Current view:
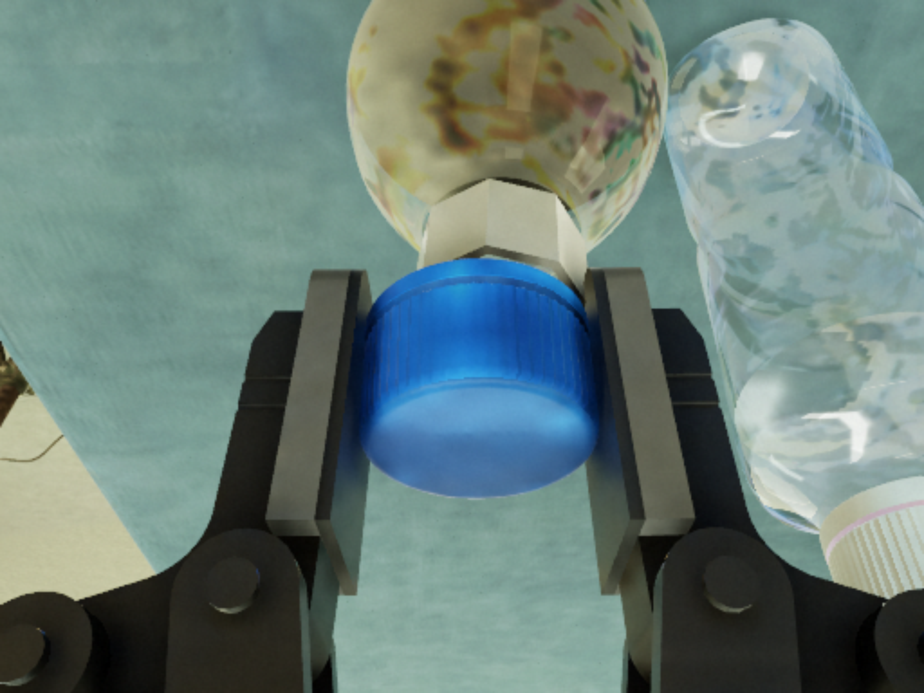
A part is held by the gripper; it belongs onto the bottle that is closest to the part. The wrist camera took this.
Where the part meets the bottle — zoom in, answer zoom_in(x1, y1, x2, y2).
zoom_in(290, 150, 660, 520)
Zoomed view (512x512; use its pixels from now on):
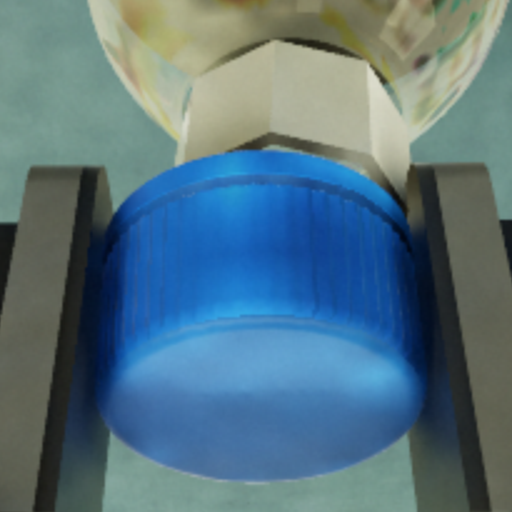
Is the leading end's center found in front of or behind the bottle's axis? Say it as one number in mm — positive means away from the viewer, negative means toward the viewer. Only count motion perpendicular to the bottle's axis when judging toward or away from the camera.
1.4
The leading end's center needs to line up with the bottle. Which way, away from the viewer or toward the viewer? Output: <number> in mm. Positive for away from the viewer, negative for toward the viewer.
-1.4
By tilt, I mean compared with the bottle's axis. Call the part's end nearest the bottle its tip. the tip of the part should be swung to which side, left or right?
right
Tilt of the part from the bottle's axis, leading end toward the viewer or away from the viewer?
toward
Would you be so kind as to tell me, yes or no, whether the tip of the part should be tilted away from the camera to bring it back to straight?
Yes
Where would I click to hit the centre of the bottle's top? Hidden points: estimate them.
(287, 230)
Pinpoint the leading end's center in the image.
(257, 257)
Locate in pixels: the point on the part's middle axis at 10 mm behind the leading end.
(259, 340)
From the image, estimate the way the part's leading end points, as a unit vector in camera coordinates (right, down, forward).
[-0.01, -0.79, 0.62]
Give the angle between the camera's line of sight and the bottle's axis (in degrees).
44
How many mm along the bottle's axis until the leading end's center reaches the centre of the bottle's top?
2.5 mm
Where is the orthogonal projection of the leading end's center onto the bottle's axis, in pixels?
(286, 248)
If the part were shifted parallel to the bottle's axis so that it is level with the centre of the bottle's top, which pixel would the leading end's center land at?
(258, 239)
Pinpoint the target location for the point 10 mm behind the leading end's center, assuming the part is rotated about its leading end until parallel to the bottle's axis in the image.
(253, 334)
